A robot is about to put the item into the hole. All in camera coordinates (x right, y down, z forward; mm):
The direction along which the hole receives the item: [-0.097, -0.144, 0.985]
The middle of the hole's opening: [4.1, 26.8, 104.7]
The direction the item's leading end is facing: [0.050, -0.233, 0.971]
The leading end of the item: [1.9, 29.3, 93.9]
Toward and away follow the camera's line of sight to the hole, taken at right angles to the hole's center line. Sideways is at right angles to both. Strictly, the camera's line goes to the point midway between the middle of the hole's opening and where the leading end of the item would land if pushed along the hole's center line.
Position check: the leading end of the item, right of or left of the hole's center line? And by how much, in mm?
3.4 mm left
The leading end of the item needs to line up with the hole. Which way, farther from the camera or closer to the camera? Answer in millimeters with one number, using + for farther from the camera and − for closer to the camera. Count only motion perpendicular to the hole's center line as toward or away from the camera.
0.0
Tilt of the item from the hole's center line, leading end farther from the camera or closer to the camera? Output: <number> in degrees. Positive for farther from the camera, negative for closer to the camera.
-3
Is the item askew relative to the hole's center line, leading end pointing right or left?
right
